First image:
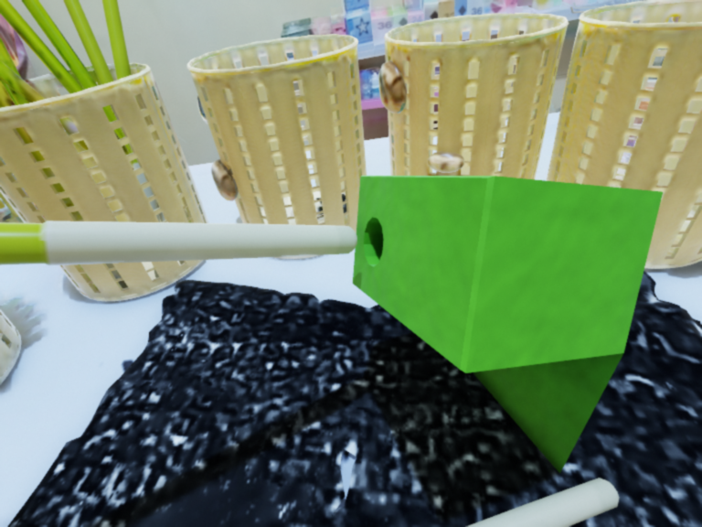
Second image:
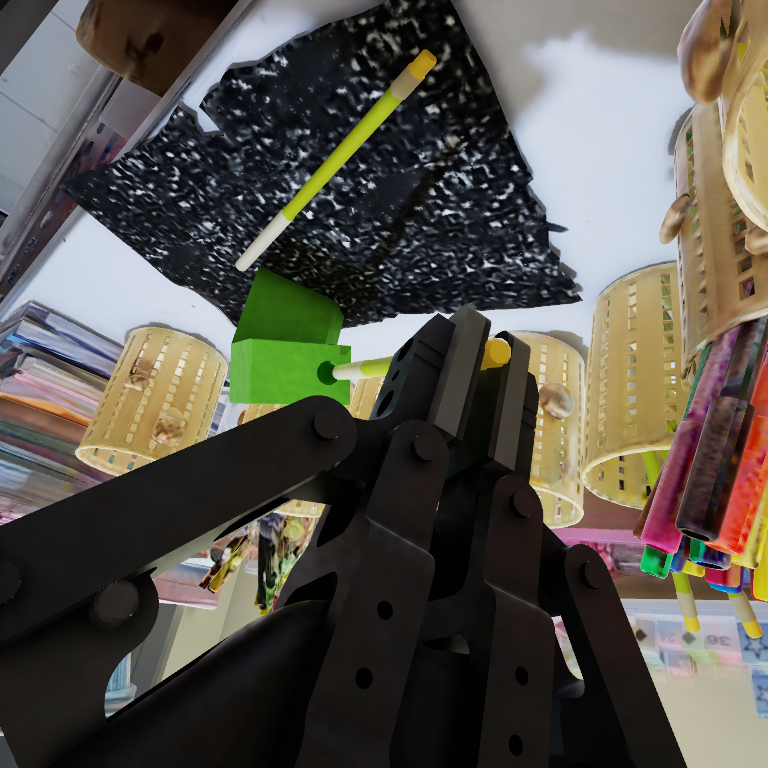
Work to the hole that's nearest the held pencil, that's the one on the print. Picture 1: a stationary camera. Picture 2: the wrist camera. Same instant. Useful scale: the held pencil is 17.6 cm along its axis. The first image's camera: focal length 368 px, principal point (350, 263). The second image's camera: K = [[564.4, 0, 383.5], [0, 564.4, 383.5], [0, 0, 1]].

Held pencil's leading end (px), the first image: (352, 239)
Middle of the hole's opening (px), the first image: (372, 241)
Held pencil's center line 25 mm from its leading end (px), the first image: (260, 240)
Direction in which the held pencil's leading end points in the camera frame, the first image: [0.84, -0.04, 0.54]
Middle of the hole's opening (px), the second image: (328, 372)
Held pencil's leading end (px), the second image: (338, 372)
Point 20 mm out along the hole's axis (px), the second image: (344, 371)
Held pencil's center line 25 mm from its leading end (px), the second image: (349, 371)
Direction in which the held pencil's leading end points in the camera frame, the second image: [-0.28, 0.01, 0.96]
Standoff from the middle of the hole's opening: 4 mm
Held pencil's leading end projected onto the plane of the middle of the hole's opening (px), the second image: (335, 372)
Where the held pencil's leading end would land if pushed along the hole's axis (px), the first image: (367, 240)
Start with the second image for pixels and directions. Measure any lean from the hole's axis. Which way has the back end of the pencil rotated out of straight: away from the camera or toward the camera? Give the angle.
Toward the camera, 12.8°
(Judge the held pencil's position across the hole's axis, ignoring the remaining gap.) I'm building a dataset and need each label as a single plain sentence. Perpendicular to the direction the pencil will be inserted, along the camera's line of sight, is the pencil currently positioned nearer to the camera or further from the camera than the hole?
It is positioned further from the camera.
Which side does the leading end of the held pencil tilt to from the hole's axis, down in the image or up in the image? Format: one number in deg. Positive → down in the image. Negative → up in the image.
0.8
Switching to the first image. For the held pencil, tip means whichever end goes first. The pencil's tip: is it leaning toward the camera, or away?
away
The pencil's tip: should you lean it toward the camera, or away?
toward
